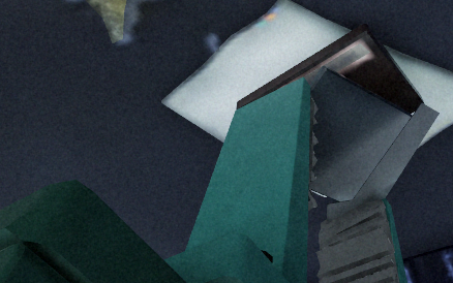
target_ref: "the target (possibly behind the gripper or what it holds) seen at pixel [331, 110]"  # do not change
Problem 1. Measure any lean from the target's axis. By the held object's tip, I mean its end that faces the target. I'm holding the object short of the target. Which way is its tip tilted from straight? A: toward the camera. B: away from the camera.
B

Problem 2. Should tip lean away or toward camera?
toward

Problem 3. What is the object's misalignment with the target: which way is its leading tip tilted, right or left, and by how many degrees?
Left, 11 degrees

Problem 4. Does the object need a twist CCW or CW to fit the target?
It needs a 19° twist CW.

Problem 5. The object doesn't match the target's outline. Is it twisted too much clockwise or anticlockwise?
anticlockwise
